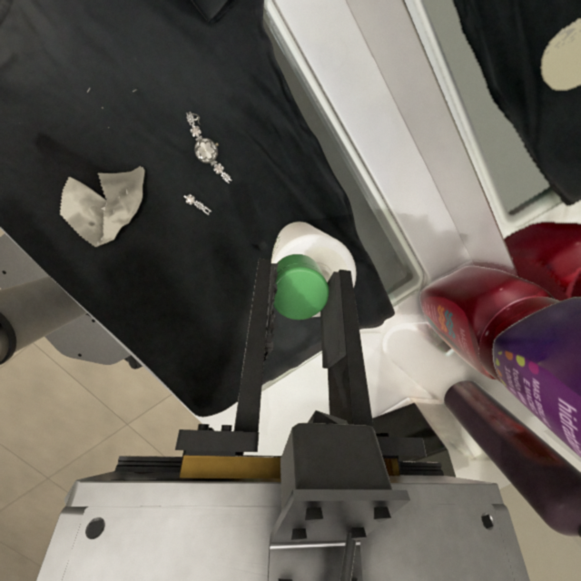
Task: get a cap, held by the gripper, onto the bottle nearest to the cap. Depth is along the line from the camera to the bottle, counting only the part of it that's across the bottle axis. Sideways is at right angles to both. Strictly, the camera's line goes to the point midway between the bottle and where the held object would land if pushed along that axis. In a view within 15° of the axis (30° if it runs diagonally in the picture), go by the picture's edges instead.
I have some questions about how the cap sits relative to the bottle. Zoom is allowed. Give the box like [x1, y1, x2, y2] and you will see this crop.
[230, 220, 360, 350]
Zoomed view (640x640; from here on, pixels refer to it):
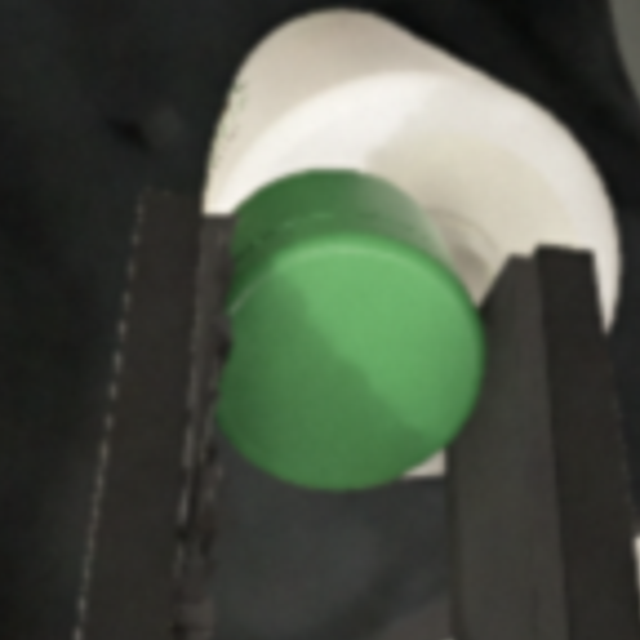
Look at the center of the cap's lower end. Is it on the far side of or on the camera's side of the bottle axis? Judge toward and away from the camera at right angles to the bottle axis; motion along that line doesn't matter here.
Camera's side
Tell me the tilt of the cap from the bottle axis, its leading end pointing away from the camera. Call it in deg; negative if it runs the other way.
-8
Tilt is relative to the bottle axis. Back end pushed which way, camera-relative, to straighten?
Toward the camera.
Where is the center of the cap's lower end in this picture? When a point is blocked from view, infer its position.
(325, 285)
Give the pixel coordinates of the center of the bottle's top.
(429, 314)
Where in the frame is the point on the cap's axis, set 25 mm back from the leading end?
(346, 370)
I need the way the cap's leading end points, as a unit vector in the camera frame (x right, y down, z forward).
[-0.07, -0.42, 0.90]
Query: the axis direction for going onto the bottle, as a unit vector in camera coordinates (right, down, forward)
[-0.05, -0.29, 0.96]
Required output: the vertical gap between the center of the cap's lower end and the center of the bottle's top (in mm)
16.8 mm
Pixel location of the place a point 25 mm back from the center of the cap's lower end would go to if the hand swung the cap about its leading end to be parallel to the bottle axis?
(341, 340)
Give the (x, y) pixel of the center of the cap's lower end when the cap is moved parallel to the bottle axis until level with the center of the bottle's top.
(317, 256)
